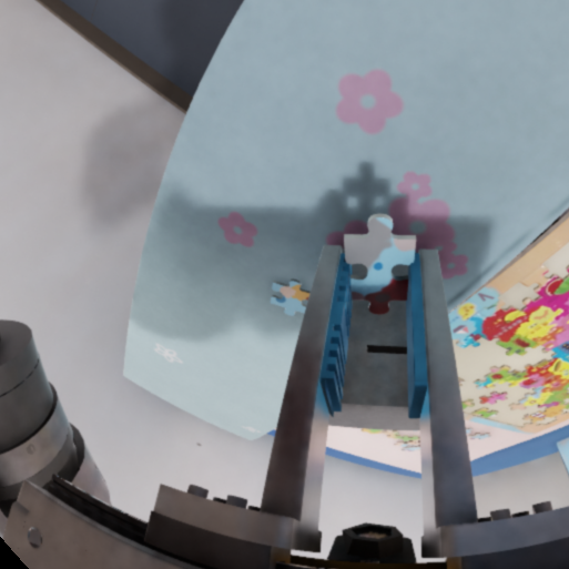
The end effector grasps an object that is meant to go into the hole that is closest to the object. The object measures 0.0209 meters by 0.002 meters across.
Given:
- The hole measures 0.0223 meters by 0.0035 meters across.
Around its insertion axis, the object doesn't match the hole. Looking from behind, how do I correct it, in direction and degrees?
Clockwise by 3°
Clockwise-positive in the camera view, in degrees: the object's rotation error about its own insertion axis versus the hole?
-3°
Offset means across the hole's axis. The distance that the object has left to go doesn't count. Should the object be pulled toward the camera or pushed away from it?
pulled
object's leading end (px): (379, 312)
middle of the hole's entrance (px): (394, 349)
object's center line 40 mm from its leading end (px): (380, 220)
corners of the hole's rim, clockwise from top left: (367, 344), (423, 347), (423, 354), (366, 352)
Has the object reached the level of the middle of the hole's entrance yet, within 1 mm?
no
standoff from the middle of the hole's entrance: 22.3 mm
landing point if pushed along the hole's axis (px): (379, 346)
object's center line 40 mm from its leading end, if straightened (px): (378, 222)
